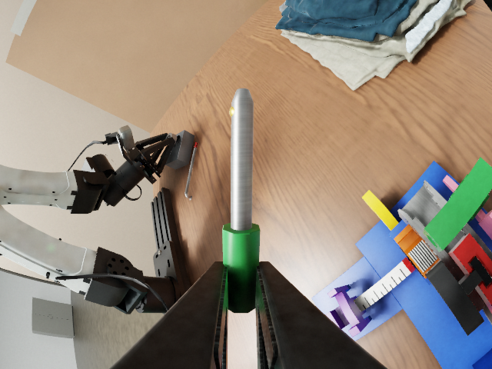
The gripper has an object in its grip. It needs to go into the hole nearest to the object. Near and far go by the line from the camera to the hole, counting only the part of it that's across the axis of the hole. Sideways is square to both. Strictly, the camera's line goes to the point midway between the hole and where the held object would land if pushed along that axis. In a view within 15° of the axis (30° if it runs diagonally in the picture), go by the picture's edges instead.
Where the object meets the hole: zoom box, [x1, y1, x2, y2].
[120, 80, 220, 180]
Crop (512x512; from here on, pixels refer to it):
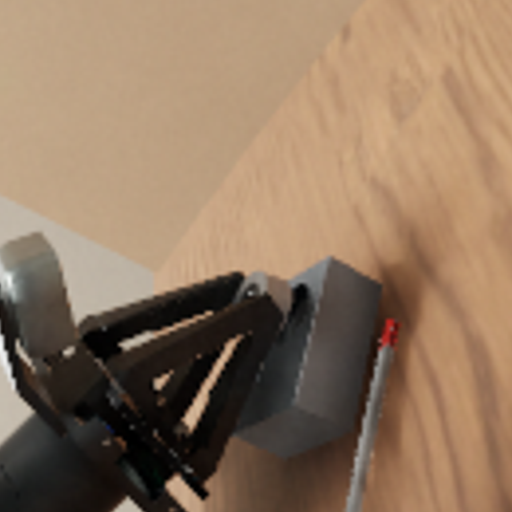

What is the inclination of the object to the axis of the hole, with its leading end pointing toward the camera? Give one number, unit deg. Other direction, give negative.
-5

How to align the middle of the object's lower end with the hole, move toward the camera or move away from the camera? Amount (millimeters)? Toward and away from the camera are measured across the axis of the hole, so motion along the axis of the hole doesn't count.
Unclear from this view: somewhere between 16.0 mm toward and 3.0 mm away. A closer look or another angle would help.
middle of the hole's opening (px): (289, 314)
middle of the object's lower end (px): (273, 311)
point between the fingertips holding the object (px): (261, 293)
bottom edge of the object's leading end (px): (261, 342)
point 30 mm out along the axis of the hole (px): (234, 287)
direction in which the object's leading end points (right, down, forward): [0.64, 0.19, 0.75]
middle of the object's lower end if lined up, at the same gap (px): (277, 308)
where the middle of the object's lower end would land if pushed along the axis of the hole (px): (285, 316)
